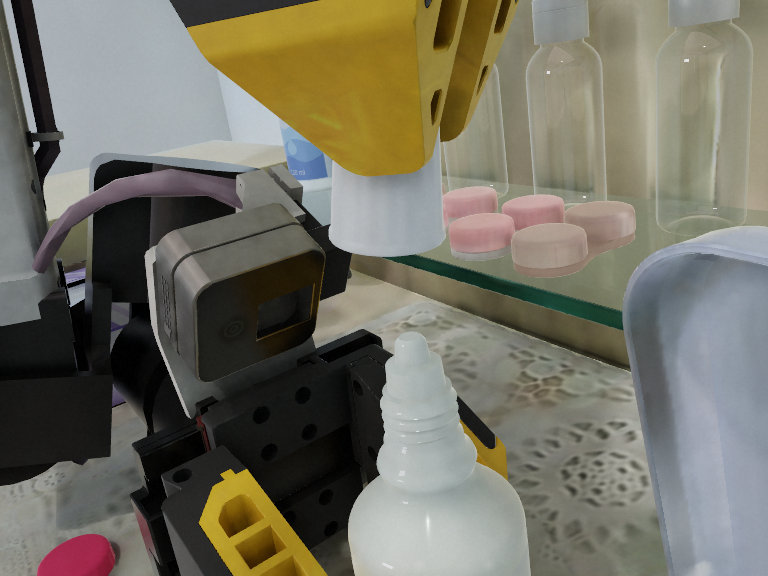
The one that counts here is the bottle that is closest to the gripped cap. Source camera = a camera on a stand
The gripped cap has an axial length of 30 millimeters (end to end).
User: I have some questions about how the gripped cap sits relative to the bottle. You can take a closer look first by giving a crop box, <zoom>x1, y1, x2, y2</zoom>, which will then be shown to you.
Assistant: <zoom>240, 110, 520, 390</zoom>
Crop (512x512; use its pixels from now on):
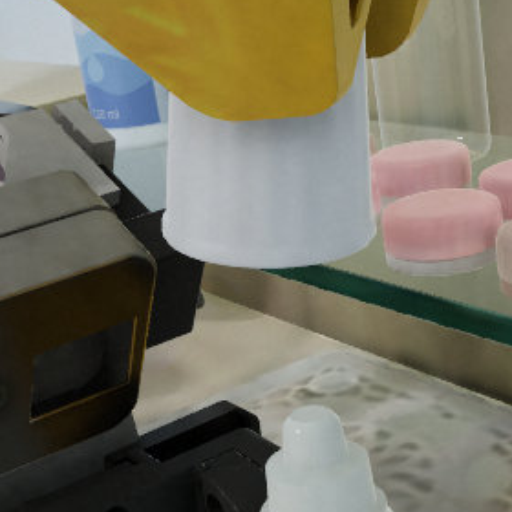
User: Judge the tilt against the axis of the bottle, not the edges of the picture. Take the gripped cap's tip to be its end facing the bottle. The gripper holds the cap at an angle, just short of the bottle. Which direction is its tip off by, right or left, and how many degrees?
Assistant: Left, 8 degrees
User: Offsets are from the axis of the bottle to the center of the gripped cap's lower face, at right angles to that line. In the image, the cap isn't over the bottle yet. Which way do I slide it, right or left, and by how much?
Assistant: Right, 1 mm
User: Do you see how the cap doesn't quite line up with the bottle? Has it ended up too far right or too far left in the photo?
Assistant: It's ended up too far left.
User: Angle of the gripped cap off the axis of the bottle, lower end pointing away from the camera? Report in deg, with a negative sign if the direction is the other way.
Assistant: 3
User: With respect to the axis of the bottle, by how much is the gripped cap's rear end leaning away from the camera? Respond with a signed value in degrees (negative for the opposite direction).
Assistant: -3
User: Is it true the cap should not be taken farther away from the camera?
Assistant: Yes
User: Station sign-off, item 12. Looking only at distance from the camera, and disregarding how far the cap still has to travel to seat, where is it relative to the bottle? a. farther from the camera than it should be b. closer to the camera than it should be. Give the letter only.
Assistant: a
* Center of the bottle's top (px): (309, 413)
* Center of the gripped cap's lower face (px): (269, 232)
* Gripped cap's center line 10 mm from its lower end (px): (268, 147)
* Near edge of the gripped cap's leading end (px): (273, 269)
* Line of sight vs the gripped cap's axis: 71°
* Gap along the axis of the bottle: 23 mm
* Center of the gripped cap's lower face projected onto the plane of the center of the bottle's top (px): (297, 412)
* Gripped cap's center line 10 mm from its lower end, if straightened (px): (255, 147)
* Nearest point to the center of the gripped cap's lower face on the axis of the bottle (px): (281, 232)
